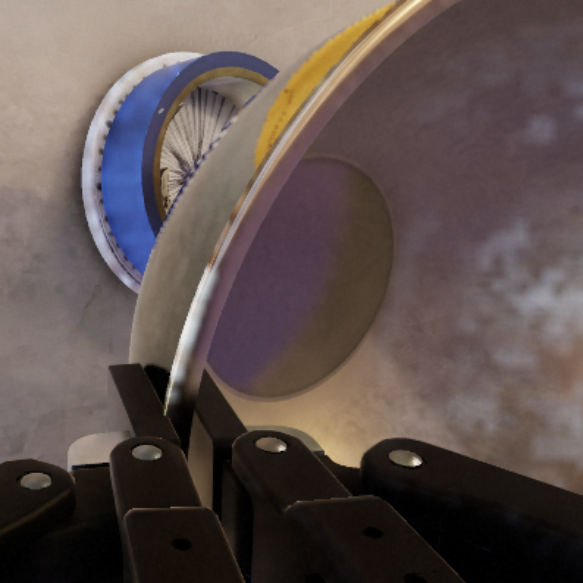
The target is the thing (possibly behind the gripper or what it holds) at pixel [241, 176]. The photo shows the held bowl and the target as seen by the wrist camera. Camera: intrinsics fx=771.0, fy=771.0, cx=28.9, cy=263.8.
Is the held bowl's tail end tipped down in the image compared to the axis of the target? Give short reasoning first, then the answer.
Leading end at (297, 281)
50 mm back along its center line: (431, 338)
If it were straight, that would be at (448, 291)
The difference has a component of 46.2 px down in the image
At about 3.81 px/mm, that's 46.2 / 3.81 = 12.1 mm
Its tail end leans asin(12.1 / 50) = 14° that way, so its leading end points up in the image
Answer: yes
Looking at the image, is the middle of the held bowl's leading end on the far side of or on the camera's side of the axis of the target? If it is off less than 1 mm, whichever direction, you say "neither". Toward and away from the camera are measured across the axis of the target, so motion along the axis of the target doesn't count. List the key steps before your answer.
Leading end at (297, 281), target at (241, 176)
Gap along the axis ≈ 45.0 mm
Pushed straight on, it lands at (201, 274)
Its miss has a component of 40.8 px towards the camera
Scale that way ≈ 2.01 px/mm
Offset = 40.8 / 2.01 = 20.3 mm
Answer: camera's side
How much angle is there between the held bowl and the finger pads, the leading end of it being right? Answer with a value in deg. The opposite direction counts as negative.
-21
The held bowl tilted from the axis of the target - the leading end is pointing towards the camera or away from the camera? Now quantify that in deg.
away, 5°
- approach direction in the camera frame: [-0.49, -0.03, 0.87]
